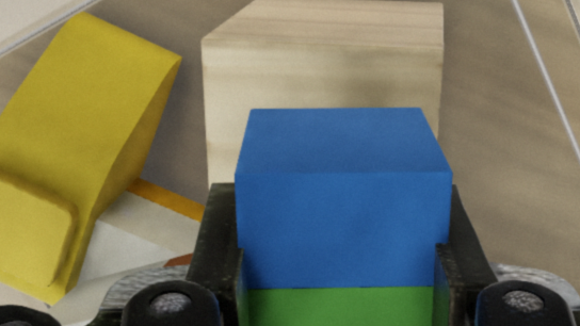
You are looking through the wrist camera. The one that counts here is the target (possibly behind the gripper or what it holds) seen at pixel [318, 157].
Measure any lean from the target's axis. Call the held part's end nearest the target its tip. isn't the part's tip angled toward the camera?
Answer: no

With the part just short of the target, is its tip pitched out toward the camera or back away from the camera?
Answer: Back away from the camera

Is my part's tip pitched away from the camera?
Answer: Yes.

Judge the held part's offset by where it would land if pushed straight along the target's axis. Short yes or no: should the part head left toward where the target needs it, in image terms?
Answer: Yes

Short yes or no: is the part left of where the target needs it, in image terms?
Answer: No

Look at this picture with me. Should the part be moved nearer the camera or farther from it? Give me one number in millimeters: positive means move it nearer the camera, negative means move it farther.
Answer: +1.0 mm

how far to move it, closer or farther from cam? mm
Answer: closer, 1.0 mm

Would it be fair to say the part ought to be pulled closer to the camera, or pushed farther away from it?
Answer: pulled

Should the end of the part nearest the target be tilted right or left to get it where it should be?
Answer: right
